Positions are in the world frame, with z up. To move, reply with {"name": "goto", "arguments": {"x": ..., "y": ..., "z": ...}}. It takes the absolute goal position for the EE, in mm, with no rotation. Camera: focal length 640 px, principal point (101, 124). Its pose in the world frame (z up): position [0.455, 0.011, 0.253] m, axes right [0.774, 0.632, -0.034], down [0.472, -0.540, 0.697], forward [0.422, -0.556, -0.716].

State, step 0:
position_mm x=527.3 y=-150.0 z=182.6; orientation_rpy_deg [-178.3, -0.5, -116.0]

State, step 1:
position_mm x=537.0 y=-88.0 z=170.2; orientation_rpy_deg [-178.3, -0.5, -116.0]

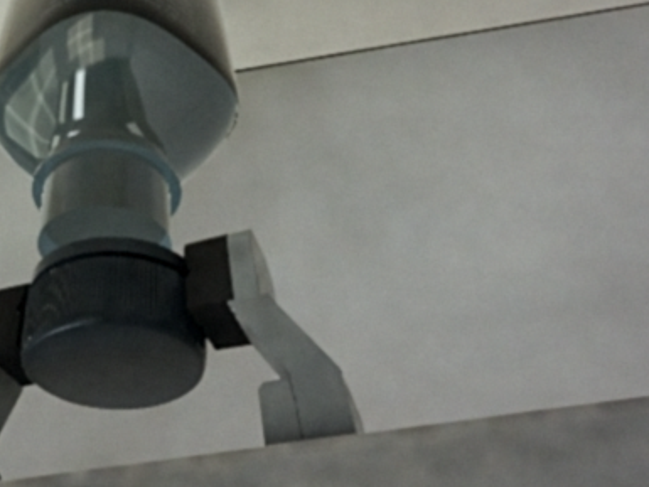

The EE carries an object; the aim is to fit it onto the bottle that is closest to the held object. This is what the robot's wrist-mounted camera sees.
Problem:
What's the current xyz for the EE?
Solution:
x=537.0 y=-88.0 z=170.2

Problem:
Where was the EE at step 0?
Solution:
x=527.3 y=-150.0 z=182.6

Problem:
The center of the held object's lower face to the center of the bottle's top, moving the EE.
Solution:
{"name": "goto", "arguments": {"x": 535.6, "y": -91.0, "z": 157.8}}
